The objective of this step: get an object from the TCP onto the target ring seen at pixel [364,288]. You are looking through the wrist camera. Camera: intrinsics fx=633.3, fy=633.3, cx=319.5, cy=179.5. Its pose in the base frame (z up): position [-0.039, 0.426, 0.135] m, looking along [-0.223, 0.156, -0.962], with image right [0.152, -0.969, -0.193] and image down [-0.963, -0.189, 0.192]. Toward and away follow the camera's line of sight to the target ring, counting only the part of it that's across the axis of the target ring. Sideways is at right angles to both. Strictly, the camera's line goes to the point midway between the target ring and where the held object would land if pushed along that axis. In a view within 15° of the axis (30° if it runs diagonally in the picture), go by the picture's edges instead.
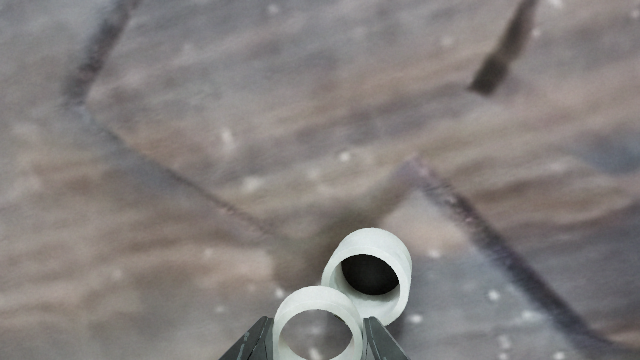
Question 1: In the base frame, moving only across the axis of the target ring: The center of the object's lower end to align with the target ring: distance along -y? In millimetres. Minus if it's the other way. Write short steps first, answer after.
Move right ≈ 6.6 mm, along [-0.20, -0.98, 0.00]
Move to the far side ≈ -12.7 mm, along [-0.98, 0.20, 0.00]
y: 6.6 × -0.98 + -12.7 × 0.2 = -9.0 mm
=> 9.0

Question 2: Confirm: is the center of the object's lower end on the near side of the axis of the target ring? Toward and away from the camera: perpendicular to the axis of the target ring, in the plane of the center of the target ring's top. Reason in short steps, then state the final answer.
Leading end at (317, 327), target ring at (364, 288)
Gap along the axis ≈ 3.2 mm
Pushed straight on, it lands at (320, 322)
Its miss has a component of 48.6 px to the far side
Scale that way ≈ 3.83 px/mm
Offset = 48.6 / 3.83 = 12.7 mm
=> No

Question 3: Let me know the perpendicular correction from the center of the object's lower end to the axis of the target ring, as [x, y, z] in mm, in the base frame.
[11.1, -9.1, 0.0]

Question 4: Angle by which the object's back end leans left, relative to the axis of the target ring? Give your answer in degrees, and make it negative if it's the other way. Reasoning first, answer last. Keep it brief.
Leading end at (317, 327)
10 mm back along its center line: (316, 344)
If it were straight, that would be at (309, 346)
The difference has a component of 6.2 px right
At about 4.47 px/mm, that's 6.2 / 4.47 = 1.4 mm
Its back end leans asin(1.4 / 10) = 8° that way, so its leading end points left
=> -8

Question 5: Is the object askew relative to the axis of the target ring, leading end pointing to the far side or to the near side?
Far side

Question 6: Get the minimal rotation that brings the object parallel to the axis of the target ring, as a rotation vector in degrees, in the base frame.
[-9, -4, 0]

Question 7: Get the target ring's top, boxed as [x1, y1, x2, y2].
[320, 245, 409, 330]

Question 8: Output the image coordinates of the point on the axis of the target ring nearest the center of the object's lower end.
(362, 293)

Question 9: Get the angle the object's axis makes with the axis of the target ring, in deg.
10 deg
